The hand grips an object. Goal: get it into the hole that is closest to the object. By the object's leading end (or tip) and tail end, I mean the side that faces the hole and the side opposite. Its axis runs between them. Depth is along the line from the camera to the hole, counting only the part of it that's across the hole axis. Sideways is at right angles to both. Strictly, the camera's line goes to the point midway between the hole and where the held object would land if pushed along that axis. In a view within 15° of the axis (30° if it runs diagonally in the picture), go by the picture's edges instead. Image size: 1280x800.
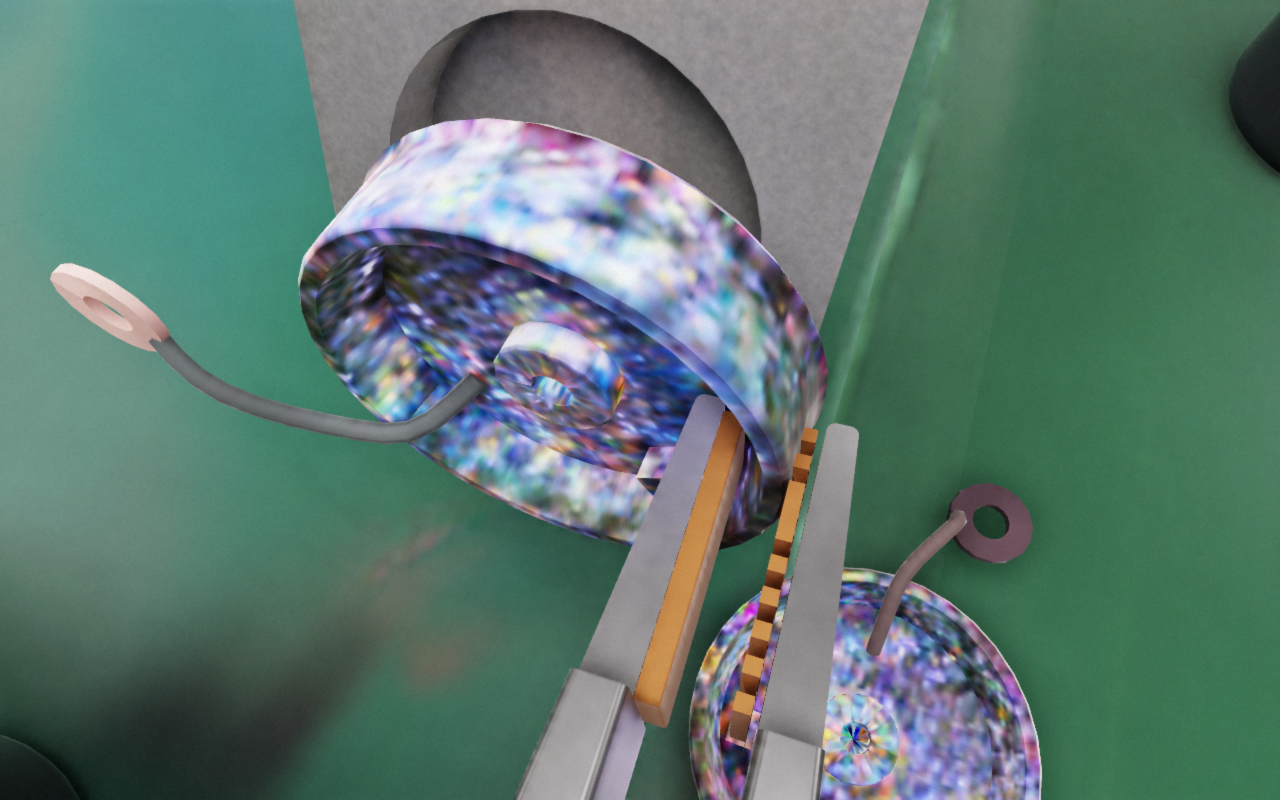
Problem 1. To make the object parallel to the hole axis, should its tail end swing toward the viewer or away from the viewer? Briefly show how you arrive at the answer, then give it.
Leading end at [589, 320]
20 mm back along its center line: [533, 424]
If it were straight, that would be at [534, 401]
The difference has a component of 22.5 px away from the viewer
At about 4.71 px/mm, that's 22.5 / 4.71 = 4.8 mm
Its tail end leans asin(4.8 / 20) = 14° that way, so its leading end points toward the viewer
So: toward
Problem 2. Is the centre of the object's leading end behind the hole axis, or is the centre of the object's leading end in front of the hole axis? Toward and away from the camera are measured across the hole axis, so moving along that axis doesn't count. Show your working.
Leading end at [589, 320], hole at [565, 226]
Gap along the axis ≈ 36.5 mm
Pushed straight in, it lands at [662, 215]
Its miss has a component of 71.1 px toward the viewer
Scale that way ≈ 4.26 px/mm
Offset = 71.1 / 4.26 = 16.7 mm
So: in front
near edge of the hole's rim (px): [679, 69]
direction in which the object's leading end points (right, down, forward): [0.36, -0.78, 0.50]
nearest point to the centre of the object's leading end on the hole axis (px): [477, 327]
